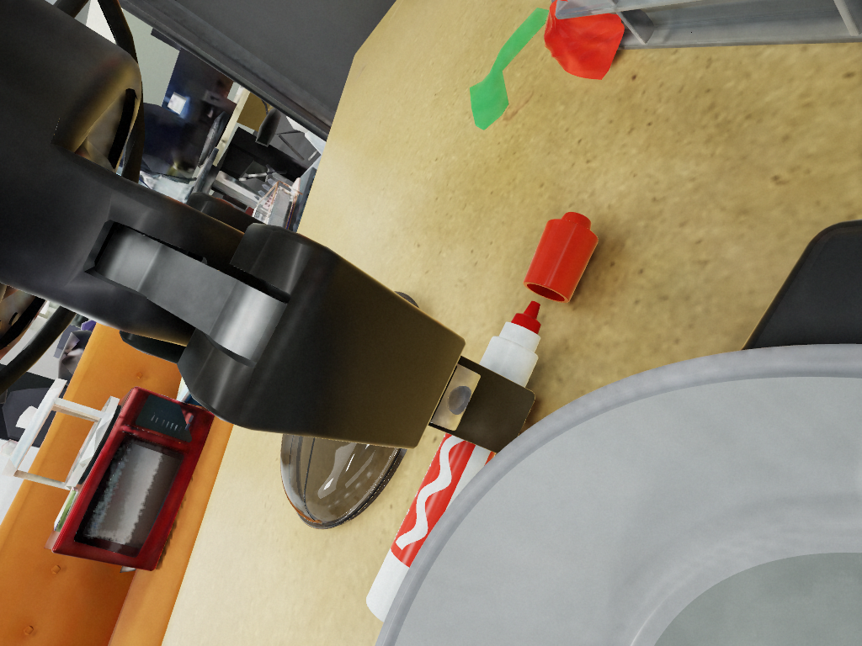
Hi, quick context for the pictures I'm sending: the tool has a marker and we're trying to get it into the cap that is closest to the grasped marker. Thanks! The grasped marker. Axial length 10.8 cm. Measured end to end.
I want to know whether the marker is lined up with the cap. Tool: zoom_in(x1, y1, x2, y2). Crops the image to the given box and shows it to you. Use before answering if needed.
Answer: zoom_in(470, 230, 620, 380)
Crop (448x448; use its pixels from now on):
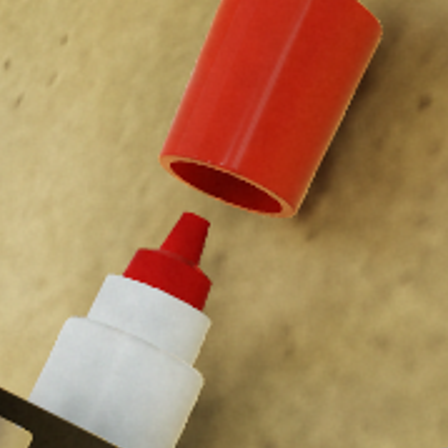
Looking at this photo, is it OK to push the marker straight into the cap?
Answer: Not yet. Move the marker 2 mm right and 2 mm to the far side. Then slide it straight in.
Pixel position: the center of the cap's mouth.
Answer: (225, 187)
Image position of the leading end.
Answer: (196, 218)
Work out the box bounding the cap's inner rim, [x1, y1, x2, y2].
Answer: [170, 161, 282, 213]
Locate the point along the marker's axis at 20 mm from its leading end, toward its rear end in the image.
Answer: (120, 381)
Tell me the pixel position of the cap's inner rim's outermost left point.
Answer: (169, 164)
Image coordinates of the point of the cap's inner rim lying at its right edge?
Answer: (282, 210)
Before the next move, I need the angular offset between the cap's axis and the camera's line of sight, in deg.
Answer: 77 degrees
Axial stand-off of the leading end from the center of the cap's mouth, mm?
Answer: 5 mm
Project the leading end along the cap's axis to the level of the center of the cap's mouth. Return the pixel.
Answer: (214, 178)
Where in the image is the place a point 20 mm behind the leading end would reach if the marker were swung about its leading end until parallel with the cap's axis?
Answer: (124, 382)
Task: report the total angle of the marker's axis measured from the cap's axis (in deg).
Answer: 1 degree
